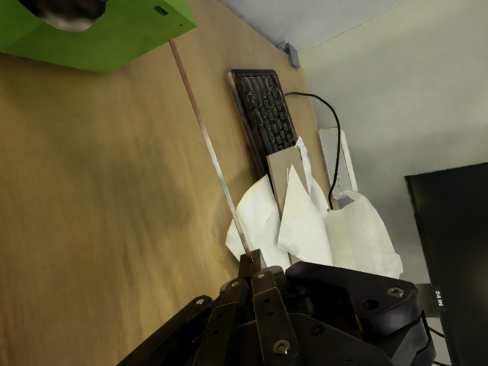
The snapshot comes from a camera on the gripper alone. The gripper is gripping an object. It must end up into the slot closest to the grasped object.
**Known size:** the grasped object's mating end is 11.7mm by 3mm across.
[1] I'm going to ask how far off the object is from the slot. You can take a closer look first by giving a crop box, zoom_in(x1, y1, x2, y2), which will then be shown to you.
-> zoom_in(110, 0, 260, 150)
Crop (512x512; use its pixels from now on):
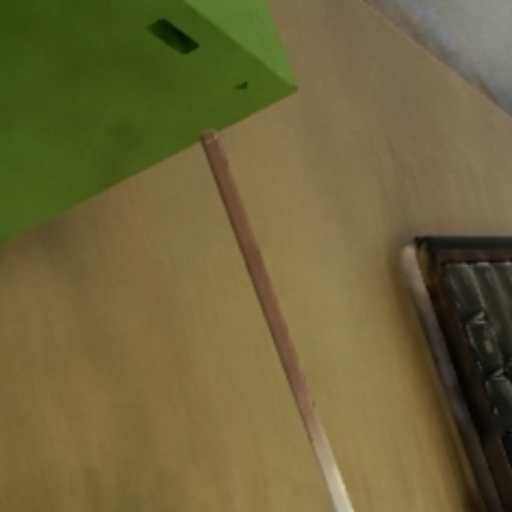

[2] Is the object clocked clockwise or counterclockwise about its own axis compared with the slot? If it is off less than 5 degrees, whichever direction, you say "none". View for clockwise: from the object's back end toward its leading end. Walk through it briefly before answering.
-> Across its leading end, its midline runs from (200, 141) to (218, 136)
Matched to the slot, that would run from (201, 142) to (216, 135)
So it's rolled about 22° clockwise
Answer: clockwise

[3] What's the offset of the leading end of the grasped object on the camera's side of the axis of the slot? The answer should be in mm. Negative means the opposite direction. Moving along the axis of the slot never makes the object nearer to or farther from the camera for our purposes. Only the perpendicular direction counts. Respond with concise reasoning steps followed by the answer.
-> Leading end at (209, 138), slot at (173, 37)
Gap along the axis ≈ 14.9 mm
Pushed straight in, it lands at (176, 47)
Its miss has a component of 10.9 px farther from the camera
Scale that way ≈ 3.3 px/mm
Offset = 10.9 / 3.3 = 3.3 mm
Answer: -3.3

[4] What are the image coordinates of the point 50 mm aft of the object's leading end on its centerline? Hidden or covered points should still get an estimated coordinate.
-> (313, 426)

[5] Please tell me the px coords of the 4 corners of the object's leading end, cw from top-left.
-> (195, 128), (213, 122), (222, 148), (205, 153)

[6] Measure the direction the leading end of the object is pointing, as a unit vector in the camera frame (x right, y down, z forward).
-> [-0.33, -0.93, -0.15]

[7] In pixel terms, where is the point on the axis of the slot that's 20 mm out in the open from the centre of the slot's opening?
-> (218, 161)
